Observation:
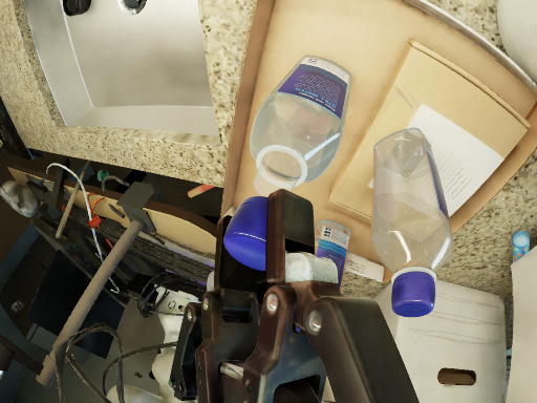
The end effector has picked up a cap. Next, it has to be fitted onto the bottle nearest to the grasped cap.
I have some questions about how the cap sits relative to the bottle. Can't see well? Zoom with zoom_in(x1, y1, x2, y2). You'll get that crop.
zoom_in(190, 130, 330, 270)
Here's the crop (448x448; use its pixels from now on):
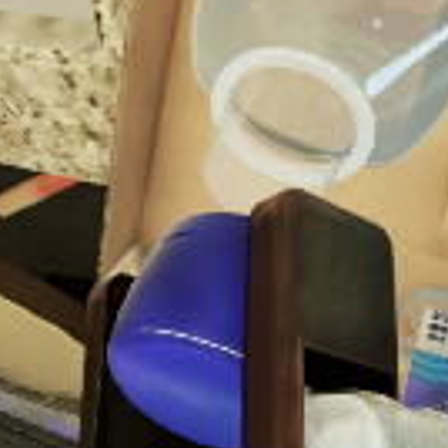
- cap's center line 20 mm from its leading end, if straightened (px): (206, 388)
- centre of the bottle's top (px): (262, 183)
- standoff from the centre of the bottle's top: 26 mm
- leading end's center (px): (252, 281)
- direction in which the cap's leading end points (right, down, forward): [0.32, -0.70, 0.64]
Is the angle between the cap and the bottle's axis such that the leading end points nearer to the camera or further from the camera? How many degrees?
nearer, 1°
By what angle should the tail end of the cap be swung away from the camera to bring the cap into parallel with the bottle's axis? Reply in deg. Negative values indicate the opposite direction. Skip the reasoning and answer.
-1
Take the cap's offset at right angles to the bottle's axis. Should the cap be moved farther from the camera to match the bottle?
Yes
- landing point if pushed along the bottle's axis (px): (299, 169)
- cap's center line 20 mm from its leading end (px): (205, 388)
